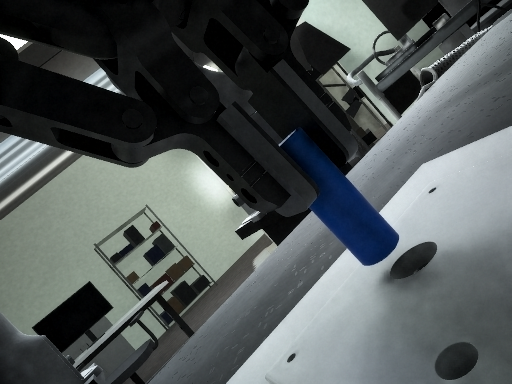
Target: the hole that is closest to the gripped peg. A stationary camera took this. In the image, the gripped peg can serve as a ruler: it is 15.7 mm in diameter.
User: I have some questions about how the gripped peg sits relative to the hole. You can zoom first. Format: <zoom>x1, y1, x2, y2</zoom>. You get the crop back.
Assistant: <zoom>240, 80, 510, 350</zoom>
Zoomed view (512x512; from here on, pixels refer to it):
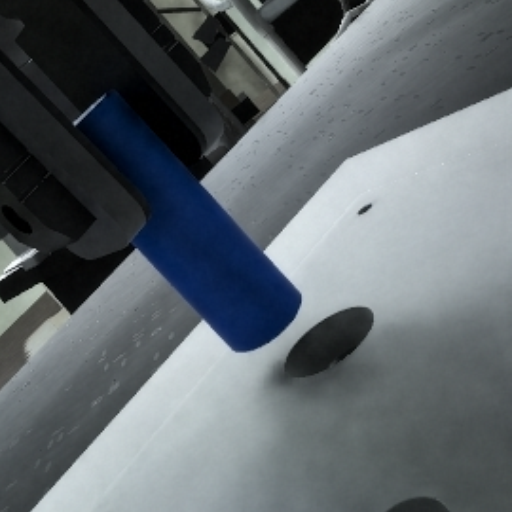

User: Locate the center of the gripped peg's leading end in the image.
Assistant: (266, 321)

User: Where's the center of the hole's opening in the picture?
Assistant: (327, 340)

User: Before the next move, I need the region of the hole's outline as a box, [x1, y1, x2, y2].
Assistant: [284, 306, 372, 376]

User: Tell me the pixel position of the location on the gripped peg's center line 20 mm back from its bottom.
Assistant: (191, 241)

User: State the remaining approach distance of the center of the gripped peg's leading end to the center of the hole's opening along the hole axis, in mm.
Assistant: 7 mm

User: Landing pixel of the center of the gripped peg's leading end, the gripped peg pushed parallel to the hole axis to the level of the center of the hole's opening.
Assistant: (291, 350)

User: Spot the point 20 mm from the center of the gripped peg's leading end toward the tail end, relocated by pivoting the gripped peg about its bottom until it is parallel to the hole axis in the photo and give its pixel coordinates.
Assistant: (192, 237)

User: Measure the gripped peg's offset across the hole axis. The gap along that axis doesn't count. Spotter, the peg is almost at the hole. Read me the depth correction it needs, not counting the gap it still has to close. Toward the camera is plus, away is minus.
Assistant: +6 mm

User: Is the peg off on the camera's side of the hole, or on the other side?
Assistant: the other side

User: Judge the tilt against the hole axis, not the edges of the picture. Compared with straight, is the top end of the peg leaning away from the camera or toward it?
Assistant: Toward

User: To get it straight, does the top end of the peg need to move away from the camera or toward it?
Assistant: Away

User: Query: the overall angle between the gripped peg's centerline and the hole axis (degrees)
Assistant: 4
